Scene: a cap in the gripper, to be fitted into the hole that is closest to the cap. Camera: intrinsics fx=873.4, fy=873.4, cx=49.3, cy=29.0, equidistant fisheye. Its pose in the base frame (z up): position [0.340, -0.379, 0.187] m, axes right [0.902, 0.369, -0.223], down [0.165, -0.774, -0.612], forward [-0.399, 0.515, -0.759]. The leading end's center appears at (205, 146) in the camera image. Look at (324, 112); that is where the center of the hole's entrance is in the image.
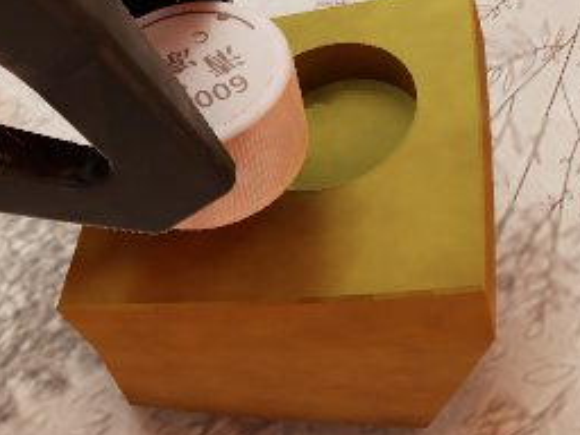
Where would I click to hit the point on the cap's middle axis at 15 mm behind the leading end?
(183, 69)
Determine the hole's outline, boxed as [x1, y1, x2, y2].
[236, 42, 417, 190]
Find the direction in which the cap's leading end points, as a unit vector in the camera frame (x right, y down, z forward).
[0.30, 0.75, 0.59]
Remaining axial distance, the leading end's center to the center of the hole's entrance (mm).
13.9 mm
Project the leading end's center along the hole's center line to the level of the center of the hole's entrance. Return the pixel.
(238, 202)
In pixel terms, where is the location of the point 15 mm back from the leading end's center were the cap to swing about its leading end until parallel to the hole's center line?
(162, 74)
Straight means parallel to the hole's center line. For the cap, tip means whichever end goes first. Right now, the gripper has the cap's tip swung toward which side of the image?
Left
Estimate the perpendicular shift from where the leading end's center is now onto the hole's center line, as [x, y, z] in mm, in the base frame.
[9.3, 17.6, 1.6]
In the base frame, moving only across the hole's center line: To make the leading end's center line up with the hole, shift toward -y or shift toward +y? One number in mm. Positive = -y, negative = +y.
-17.6
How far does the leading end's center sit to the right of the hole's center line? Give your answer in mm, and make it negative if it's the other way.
-18.0
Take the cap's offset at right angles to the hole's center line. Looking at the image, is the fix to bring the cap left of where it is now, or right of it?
The fix is to bring it right.
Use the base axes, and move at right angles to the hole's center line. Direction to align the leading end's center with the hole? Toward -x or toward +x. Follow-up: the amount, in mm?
+x, 9.3 mm
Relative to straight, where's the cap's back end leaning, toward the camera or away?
It's leaning toward the camera.
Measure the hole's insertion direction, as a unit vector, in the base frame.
[0.33, -0.09, -0.94]
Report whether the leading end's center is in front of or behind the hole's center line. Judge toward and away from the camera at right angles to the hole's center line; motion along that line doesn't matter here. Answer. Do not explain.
in front
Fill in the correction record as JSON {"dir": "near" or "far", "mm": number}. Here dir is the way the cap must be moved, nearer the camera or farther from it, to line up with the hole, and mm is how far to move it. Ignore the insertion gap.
{"dir": "far", "mm": 8.7}
